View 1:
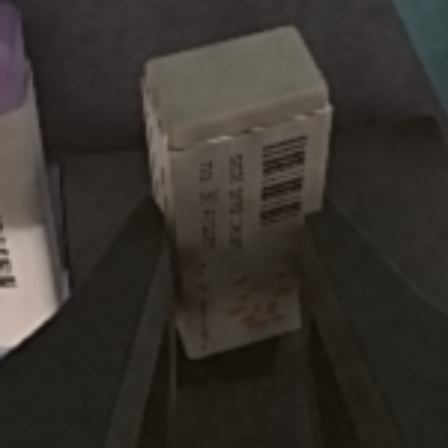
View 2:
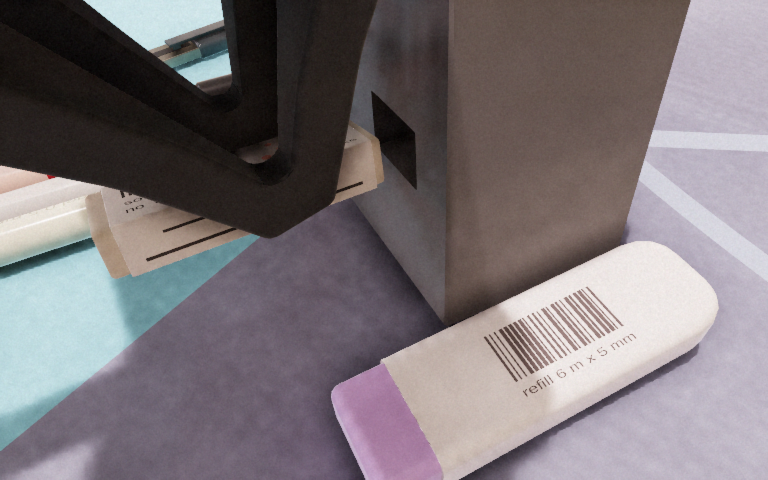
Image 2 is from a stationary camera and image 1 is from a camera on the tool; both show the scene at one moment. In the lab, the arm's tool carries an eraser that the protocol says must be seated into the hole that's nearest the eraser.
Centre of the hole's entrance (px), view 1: [231, 338]
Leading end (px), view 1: [236, 317]
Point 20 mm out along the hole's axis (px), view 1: [240, 266]
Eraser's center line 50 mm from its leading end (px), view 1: [235, 79]
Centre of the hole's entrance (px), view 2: [393, 139]
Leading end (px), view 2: [365, 147]
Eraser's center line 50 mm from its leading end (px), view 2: [103, 235]
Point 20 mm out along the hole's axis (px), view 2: [299, 168]
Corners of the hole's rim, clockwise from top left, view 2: [370, 89], [415, 132], [416, 191], [375, 145]
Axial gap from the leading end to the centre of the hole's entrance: 6.1 mm
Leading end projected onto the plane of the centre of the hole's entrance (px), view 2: [392, 138]
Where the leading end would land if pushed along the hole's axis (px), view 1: [233, 337]
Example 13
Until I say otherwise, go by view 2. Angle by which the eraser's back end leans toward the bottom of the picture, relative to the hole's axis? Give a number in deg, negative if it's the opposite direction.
1
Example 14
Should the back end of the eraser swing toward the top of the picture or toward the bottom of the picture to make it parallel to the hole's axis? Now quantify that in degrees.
Up, 1°
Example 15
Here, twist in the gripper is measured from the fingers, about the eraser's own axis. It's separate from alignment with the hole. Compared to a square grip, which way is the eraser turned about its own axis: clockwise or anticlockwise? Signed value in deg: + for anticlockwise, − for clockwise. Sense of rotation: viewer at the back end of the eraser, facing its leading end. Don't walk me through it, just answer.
17
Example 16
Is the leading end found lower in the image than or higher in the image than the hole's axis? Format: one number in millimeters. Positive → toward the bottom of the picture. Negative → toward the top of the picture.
-0.1
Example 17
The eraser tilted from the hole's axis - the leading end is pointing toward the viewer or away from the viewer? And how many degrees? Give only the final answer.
Away, 3°
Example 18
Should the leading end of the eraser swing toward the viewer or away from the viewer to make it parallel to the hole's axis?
Toward
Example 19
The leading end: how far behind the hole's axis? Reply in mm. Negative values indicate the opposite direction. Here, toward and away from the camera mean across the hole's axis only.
0.4
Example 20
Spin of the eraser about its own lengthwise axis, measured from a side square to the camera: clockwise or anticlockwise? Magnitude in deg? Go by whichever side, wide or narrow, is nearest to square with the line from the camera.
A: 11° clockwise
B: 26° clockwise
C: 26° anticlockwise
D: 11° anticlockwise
B
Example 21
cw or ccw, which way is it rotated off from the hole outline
ccw
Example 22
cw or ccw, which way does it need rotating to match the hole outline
cw
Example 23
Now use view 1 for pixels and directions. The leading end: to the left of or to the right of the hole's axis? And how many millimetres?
Right, 0.3 mm
